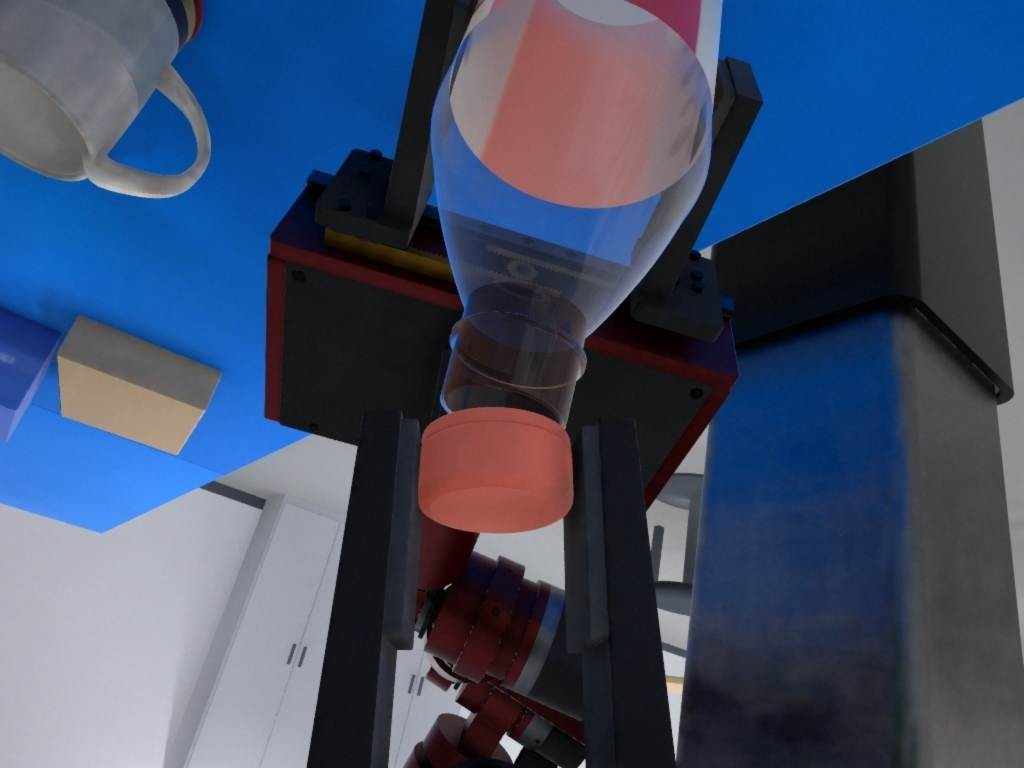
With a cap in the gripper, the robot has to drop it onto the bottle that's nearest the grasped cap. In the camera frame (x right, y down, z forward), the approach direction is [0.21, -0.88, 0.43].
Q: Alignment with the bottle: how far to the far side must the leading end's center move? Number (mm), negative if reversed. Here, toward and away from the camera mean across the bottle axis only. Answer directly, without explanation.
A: -4.8
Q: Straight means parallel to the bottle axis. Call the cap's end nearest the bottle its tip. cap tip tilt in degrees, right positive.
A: -11.0
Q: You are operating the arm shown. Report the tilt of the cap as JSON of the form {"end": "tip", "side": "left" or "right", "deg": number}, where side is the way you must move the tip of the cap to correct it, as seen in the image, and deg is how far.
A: {"end": "tip", "side": "right", "deg": 11.0}
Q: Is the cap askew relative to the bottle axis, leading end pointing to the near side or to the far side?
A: far side
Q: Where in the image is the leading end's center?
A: [496, 440]
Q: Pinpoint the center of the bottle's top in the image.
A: [502, 414]
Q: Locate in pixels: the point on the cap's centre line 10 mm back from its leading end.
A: [495, 487]
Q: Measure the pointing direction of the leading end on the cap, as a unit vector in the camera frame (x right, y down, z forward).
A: [0.01, -0.86, 0.51]
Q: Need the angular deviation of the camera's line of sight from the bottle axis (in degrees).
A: 67.1°
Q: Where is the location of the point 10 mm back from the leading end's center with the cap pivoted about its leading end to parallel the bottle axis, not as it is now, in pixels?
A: [484, 487]
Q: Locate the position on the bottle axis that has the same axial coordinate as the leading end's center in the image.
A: [498, 431]
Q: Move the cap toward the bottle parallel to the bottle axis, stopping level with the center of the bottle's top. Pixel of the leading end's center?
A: [500, 423]
